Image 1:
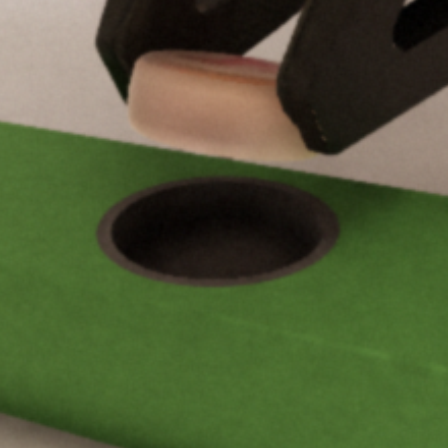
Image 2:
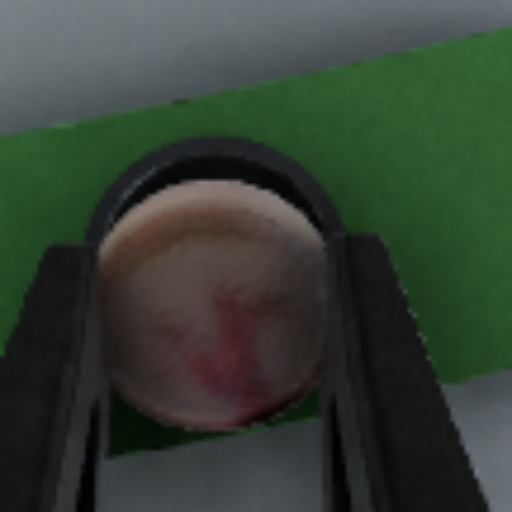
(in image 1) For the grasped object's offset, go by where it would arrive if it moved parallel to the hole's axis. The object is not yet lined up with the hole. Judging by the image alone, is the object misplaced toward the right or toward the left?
Toward the right
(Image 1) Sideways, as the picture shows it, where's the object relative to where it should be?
Too far right
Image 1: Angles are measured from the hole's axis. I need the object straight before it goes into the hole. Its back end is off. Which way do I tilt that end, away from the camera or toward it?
Toward the camera.
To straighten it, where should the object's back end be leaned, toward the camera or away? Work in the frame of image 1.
It should be leaned toward the camera.
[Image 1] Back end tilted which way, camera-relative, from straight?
Away from the camera.
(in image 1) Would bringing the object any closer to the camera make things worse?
No
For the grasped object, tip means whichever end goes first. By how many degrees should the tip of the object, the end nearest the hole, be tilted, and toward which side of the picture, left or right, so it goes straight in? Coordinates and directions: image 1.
10° to the right
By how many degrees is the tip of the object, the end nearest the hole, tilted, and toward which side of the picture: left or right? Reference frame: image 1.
10° to the left
